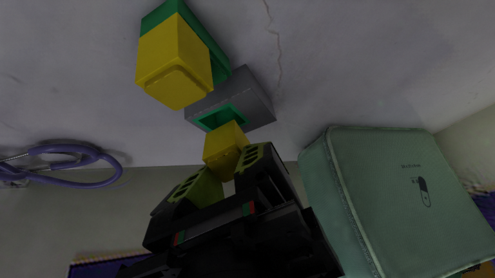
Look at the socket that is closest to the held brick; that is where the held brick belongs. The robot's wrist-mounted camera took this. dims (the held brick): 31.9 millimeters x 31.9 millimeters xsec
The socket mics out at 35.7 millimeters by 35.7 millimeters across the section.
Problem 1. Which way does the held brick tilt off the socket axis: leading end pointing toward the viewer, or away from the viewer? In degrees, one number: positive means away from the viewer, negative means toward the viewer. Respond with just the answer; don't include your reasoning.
27.5
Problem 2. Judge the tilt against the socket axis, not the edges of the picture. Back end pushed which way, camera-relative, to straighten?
Away from the camera.
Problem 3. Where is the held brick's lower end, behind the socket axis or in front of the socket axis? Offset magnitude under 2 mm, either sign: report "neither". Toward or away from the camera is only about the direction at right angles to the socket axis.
neither
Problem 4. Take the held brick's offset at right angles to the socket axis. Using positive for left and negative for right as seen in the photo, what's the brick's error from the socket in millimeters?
-3.2 mm
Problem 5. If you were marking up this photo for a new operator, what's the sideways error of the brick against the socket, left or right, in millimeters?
Right, 3.2 mm
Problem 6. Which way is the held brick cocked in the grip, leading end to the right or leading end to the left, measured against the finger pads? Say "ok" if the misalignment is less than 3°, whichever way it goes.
ok
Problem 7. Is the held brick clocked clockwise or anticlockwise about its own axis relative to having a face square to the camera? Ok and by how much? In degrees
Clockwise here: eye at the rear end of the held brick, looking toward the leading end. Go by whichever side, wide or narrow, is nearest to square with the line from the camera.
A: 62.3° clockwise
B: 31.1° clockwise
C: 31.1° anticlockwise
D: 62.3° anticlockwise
C
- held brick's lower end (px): (228, 138)
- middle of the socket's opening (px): (222, 121)
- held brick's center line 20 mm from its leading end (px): (228, 150)
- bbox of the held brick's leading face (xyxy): [205, 118, 250, 155]
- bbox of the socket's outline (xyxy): [197, 106, 246, 134]
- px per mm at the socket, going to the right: 1.0
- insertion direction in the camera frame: [-0.17, -0.87, 0.46]
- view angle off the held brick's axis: 34.1°
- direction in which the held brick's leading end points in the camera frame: [-0.08, -0.56, 0.82]
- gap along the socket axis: 20.3 mm
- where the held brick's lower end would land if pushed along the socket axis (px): (226, 121)
